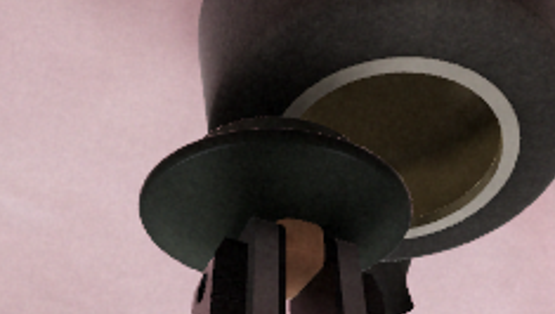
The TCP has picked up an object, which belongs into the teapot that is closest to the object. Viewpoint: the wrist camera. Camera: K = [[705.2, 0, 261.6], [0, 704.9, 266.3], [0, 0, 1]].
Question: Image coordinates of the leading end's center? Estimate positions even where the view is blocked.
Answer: [275, 176]
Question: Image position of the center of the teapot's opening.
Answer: [391, 162]
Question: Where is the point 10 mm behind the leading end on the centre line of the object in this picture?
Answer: [274, 212]
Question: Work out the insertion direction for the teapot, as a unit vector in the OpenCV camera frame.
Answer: [0.03, -0.79, 0.61]
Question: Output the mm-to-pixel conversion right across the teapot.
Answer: 4.3
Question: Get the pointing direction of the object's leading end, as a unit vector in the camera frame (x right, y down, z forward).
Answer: [0.04, -0.88, 0.48]
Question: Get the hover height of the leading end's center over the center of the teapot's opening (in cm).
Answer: 0.6 cm
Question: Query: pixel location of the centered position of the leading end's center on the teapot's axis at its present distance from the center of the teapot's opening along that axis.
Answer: [393, 180]
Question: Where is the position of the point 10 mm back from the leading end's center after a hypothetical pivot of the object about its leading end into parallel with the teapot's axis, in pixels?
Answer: [274, 208]
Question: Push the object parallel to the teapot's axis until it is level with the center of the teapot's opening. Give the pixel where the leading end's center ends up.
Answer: [276, 158]
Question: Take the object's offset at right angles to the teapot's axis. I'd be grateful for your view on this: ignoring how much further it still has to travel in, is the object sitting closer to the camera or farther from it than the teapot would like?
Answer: closer
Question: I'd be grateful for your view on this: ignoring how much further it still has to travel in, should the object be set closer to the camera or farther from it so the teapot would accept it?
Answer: farther
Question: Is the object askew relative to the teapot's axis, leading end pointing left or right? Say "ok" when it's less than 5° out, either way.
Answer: ok
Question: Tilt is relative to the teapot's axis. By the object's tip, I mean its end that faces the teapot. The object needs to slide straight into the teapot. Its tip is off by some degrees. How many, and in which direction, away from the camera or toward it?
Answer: 9 degrees, toward the camera.
